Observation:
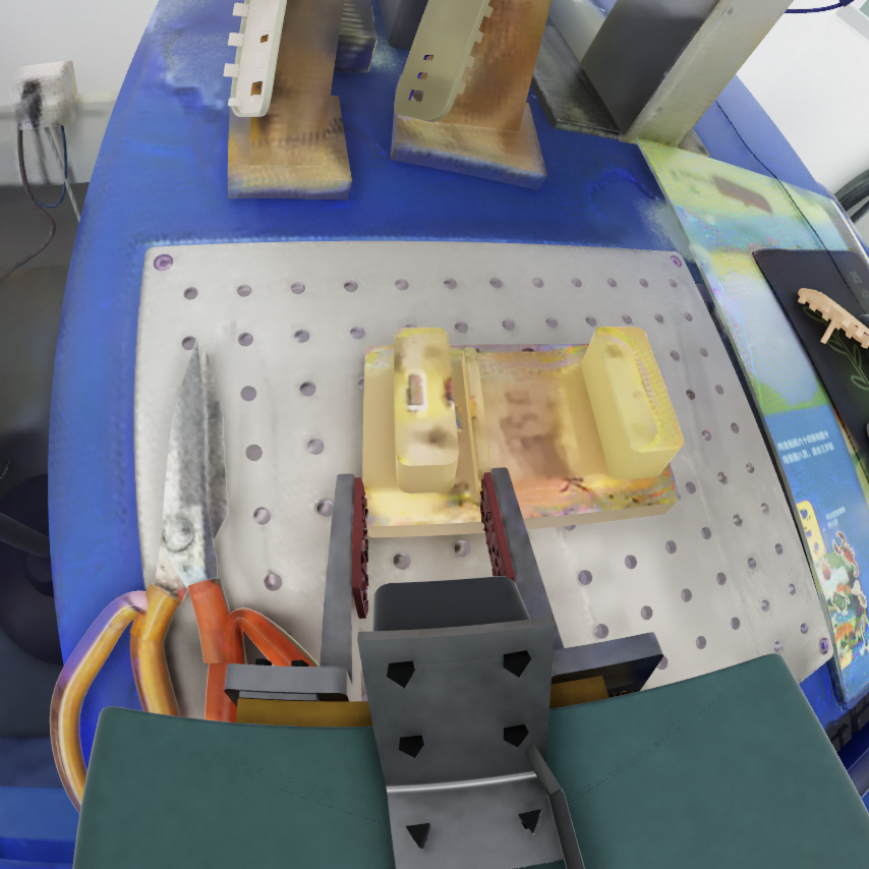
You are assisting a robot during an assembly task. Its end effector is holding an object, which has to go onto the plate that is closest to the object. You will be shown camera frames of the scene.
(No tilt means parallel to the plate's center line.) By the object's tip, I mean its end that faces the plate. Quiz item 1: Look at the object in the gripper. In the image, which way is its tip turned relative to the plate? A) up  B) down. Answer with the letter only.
B
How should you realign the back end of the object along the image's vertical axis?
Tilt it down
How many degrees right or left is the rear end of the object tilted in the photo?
13° left.
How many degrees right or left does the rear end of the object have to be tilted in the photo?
13° right.
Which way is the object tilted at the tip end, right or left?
Right
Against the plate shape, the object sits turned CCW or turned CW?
CW
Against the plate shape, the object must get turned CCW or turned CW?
CCW
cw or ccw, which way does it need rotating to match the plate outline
ccw
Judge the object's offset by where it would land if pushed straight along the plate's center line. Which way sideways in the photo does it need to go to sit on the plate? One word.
right
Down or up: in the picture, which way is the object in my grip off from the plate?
up
